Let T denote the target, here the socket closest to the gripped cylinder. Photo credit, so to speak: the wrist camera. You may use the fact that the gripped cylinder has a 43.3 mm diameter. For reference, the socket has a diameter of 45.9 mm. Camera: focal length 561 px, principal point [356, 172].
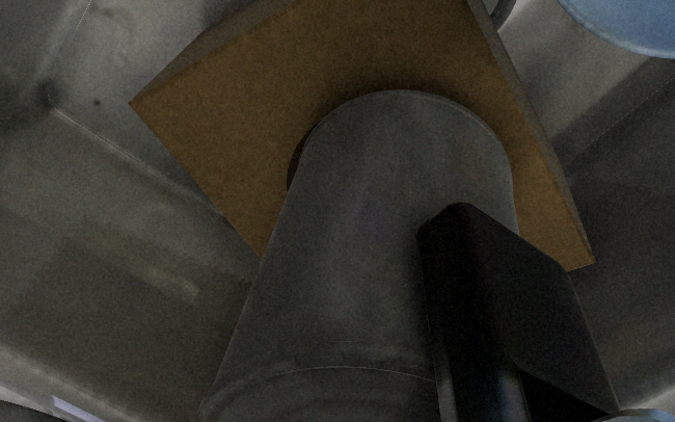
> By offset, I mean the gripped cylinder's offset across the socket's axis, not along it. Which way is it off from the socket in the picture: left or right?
Right

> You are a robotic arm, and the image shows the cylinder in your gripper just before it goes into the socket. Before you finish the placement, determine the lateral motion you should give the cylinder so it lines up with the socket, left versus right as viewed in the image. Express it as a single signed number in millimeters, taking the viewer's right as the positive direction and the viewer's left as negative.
-2.6 mm

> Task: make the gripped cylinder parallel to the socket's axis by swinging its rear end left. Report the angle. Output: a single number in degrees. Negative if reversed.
-1

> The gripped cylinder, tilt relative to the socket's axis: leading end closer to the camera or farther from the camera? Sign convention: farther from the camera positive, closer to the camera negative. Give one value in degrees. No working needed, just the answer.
0

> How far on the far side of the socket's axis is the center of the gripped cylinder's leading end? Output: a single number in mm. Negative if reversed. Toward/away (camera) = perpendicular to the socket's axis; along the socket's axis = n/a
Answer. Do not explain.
-6.6
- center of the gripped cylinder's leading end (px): [402, 186]
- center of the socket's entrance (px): [389, 195]
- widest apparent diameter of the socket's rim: 210 px
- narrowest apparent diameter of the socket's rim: 171 px
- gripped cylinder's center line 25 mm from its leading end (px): [393, 270]
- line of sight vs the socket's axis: 35°
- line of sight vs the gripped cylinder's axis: 34°
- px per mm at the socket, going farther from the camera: 3.7
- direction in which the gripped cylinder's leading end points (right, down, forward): [0.13, -0.54, 0.83]
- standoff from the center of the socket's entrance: 5.8 mm
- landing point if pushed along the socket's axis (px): [403, 171]
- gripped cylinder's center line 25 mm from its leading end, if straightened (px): [395, 270]
